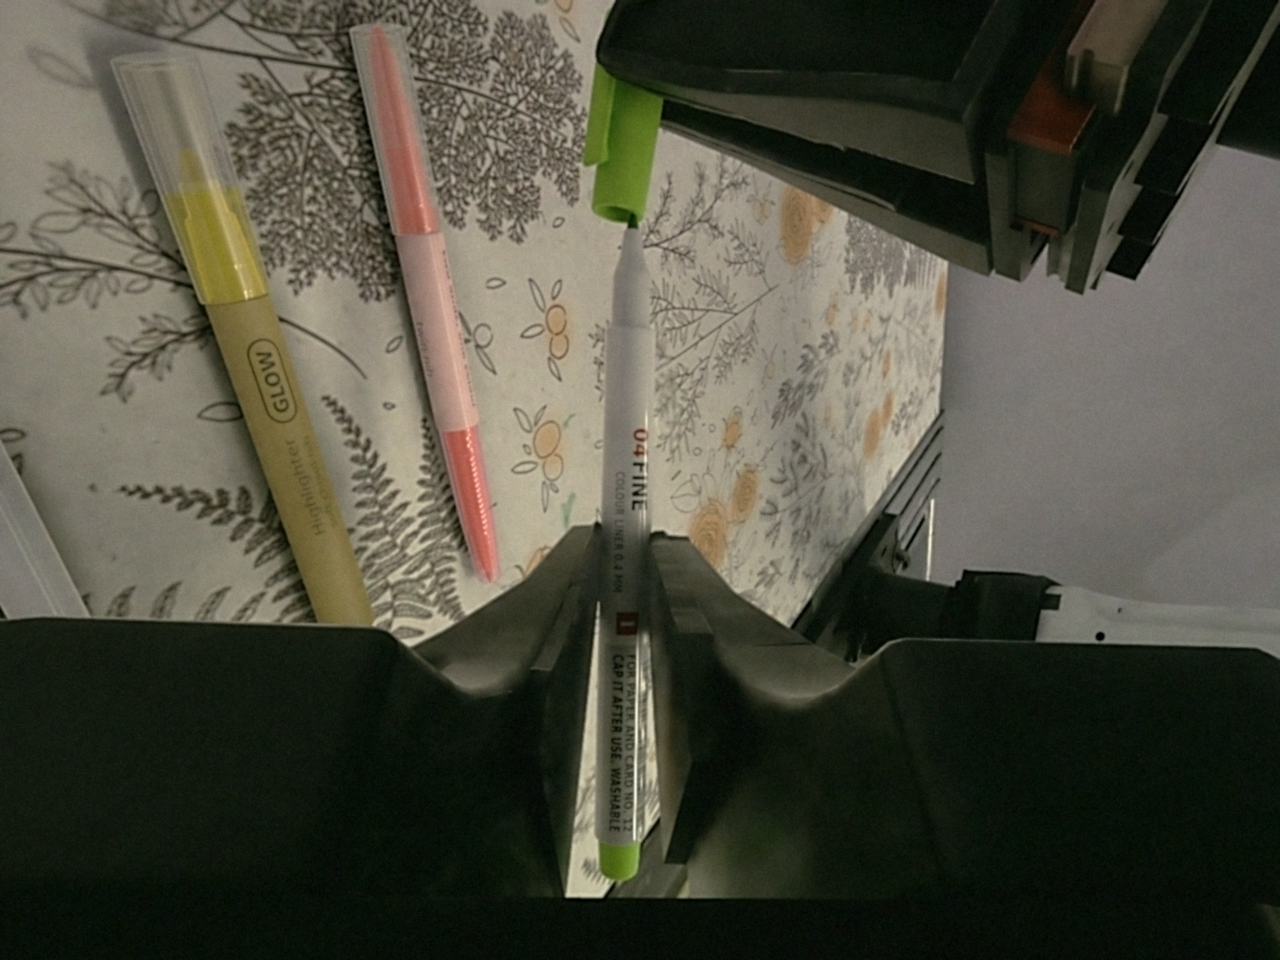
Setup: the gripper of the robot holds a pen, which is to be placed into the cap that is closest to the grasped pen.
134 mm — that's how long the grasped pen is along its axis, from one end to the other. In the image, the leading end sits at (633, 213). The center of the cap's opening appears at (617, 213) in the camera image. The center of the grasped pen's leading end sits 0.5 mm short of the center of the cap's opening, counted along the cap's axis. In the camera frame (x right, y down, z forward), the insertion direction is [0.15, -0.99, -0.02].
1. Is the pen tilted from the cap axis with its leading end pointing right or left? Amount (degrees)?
left, 8°
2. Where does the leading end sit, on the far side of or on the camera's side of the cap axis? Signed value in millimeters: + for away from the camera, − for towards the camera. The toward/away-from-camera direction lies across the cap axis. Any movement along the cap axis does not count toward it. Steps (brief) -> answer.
Leading end at (633, 213), cap at (617, 213)
Gap along the axis ≈ 0.5 mm
Pushed straight in, it lands at (633, 210)
Its miss has a component of 5.7 px towards the camera
Scale that way ≈ 1.67 px/mm
Offset = 5.7 / 1.67 = 3.4 mm
=> -3.4
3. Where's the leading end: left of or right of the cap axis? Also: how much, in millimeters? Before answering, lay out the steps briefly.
Leading end at (633, 213), cap at (617, 213)
Gap along the axis ≈ 0.5 mm
Pushed straight in, it lands at (633, 210)
Its miss has a component of 15.5 px right
Scale that way ≈ 4.93 px/mm
Offset = 15.5 / 4.93 = 3.1 mm
=> right, 3.1 mm
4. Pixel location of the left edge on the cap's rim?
(597, 209)
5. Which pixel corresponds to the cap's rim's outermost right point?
(637, 217)
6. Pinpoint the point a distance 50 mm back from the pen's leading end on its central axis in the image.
(627, 461)
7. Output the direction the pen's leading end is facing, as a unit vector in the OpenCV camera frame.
[0.02, -1.00, -0.02]
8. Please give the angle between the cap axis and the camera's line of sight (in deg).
71°
